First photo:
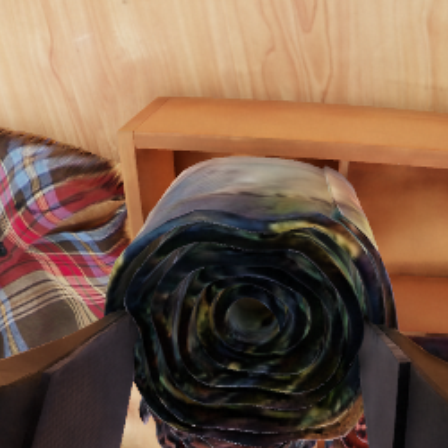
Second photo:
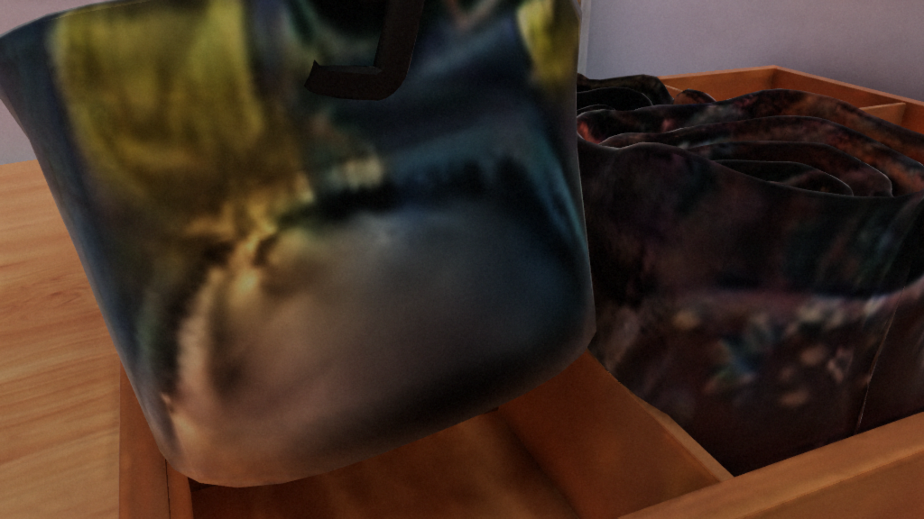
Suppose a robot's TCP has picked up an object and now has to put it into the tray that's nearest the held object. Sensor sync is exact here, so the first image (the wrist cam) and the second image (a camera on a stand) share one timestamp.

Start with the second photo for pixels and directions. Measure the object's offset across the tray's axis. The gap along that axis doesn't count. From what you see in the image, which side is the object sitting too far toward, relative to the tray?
The left

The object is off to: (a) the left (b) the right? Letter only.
a

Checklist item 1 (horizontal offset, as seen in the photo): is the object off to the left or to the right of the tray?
Left

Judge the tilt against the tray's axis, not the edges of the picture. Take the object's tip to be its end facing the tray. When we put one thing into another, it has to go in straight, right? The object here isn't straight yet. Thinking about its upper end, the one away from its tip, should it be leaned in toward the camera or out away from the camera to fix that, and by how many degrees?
In toward the camera, 3 degrees.

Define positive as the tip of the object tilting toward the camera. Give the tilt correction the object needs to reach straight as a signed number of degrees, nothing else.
-3

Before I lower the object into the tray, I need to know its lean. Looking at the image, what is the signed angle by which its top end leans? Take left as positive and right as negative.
10°

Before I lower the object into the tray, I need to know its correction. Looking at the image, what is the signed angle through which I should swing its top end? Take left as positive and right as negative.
-10°

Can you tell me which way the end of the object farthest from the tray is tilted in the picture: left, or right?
Left

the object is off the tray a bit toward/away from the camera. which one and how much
away, 11 mm

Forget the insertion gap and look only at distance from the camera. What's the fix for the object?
Move it toward the camera.

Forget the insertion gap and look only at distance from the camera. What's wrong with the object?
Too far from the camera.
